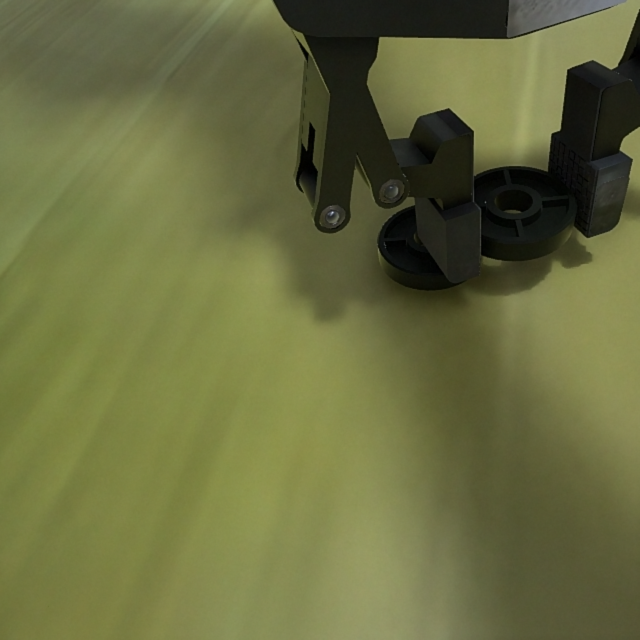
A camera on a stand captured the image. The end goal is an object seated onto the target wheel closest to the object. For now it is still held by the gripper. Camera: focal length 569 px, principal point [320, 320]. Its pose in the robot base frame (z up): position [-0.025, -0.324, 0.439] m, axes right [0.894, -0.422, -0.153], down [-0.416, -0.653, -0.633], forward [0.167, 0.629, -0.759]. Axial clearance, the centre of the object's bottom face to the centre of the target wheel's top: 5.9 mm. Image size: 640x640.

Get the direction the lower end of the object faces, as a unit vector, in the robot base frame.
[0.02, 0.00, -1.00]
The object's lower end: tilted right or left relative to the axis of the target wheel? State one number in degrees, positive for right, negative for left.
1
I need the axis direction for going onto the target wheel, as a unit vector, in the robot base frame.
[0.00, 0.00, -1.00]
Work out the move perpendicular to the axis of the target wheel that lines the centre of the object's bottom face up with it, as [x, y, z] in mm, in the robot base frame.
[-14.5, 12.0, 0.0]
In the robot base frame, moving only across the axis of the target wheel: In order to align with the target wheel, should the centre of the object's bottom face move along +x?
No
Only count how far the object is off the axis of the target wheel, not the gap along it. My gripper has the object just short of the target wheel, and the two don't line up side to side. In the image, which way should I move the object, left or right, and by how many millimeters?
Left, 18.8 mm
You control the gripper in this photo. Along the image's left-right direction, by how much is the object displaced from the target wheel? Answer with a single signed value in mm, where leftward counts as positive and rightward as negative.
-18.8 mm
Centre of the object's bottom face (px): [511, 221]
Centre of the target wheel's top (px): [430, 235]
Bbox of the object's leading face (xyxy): [452, 185, 573, 262]
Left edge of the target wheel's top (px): [377, 234]
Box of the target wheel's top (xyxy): [376, 201, 486, 274]
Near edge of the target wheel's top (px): [425, 274]
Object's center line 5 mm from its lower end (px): [513, 205]
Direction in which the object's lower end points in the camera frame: [0.17, 0.62, 0.76]
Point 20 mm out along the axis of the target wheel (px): [430, 169]
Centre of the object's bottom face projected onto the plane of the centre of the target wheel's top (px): [508, 240]
